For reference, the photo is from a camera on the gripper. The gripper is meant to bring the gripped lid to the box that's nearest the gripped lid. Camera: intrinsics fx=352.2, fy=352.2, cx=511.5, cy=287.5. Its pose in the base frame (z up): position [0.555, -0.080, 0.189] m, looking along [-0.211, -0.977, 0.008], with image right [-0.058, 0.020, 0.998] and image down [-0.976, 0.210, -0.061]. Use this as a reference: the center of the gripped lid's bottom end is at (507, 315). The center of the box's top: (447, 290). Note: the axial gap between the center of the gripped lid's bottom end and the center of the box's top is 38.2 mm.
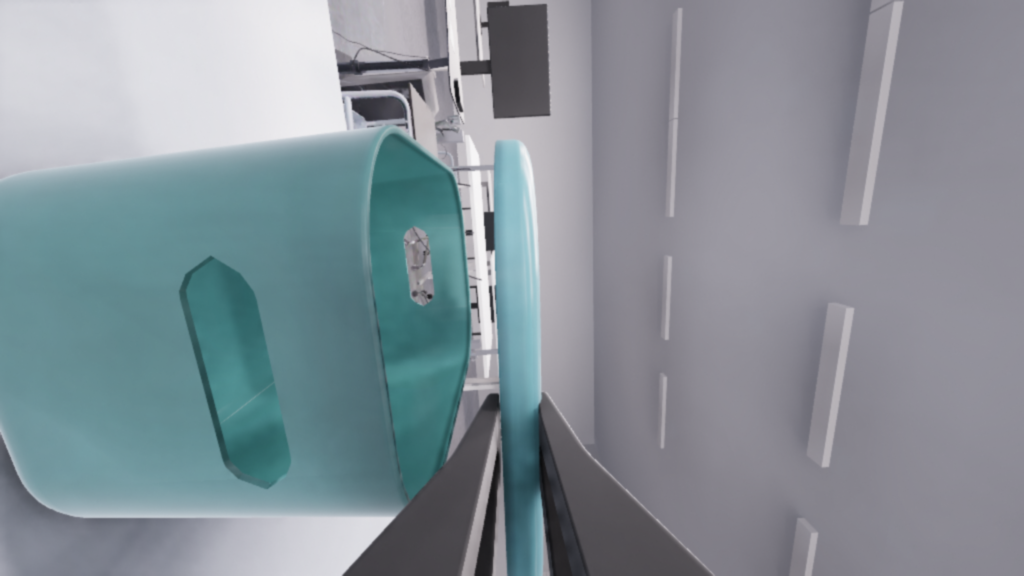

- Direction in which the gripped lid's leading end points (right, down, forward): [-1.00, 0.03, 0.00]
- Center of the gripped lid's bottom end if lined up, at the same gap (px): (505, 286)
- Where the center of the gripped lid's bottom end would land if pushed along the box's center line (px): (445, 318)
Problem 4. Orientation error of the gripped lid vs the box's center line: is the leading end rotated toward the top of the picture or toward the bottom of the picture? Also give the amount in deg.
2° up
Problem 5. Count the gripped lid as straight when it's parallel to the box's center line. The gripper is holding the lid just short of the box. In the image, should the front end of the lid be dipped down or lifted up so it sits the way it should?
down
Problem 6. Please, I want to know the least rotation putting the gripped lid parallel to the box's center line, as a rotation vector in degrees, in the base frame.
[1, 2, 0]
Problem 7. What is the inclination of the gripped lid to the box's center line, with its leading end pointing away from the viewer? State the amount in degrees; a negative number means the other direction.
1
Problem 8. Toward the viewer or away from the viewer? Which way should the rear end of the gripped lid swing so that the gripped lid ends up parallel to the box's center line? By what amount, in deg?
1° away
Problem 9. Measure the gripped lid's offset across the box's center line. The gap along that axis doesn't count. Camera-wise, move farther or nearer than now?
Farther
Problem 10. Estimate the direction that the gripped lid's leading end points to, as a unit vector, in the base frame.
[0.03, -0.02, -1.00]
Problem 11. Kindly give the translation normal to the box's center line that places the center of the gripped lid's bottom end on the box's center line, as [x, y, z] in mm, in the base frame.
[14.7, -15.6, 0.0]
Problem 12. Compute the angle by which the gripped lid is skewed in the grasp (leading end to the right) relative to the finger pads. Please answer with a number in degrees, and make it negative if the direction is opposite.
-90
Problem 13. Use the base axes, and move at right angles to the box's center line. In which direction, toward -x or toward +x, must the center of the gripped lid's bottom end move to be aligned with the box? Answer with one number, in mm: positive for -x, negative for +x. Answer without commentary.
-14.7
